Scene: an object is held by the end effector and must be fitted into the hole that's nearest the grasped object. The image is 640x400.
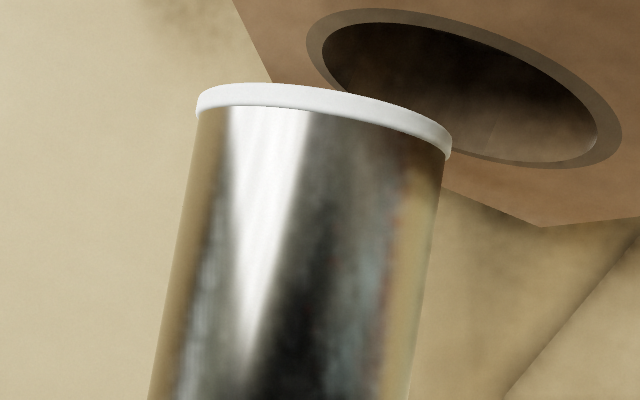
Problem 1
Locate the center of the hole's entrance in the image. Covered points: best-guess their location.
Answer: (446, 104)
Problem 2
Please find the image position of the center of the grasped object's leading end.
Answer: (324, 125)
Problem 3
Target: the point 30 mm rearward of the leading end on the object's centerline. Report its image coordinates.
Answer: (286, 352)
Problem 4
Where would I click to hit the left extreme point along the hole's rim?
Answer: (321, 52)
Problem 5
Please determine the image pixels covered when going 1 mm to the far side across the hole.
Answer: 3.1
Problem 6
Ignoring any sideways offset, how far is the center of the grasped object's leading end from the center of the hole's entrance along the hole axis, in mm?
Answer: 7.8 mm
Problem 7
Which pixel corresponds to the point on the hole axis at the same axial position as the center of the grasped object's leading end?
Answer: (422, 160)
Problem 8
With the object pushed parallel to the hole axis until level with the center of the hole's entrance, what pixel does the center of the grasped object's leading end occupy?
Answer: (348, 72)
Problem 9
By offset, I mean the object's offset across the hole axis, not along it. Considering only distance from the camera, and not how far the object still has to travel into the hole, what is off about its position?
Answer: It is too far from the camera
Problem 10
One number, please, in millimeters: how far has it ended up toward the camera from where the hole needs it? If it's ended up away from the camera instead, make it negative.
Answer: -3.0 mm
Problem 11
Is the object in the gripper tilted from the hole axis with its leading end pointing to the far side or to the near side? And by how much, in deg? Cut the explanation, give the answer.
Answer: Near side, 1.2 degrees
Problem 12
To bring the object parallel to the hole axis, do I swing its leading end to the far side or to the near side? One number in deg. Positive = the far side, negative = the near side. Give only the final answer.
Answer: 1.2
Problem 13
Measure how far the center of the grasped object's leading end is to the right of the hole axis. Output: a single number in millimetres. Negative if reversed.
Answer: -13.3
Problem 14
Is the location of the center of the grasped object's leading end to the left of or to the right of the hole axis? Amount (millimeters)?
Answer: Left, 13.3 mm
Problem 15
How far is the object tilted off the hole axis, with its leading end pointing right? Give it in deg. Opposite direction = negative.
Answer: -14.3
